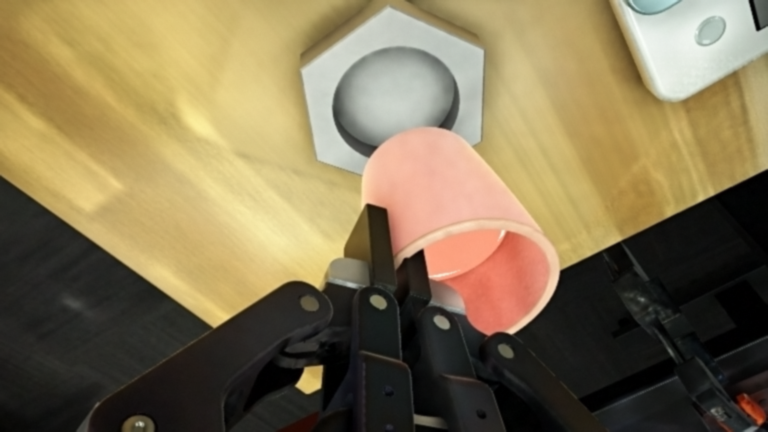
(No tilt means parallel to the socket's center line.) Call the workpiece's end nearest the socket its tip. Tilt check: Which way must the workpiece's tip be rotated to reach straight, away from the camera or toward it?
The tip must be rotated 3° away from the camera.
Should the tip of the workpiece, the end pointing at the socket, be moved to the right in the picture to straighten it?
Yes
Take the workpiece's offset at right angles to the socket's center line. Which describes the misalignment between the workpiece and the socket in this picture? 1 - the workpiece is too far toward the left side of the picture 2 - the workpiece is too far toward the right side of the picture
2
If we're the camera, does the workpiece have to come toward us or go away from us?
toward us
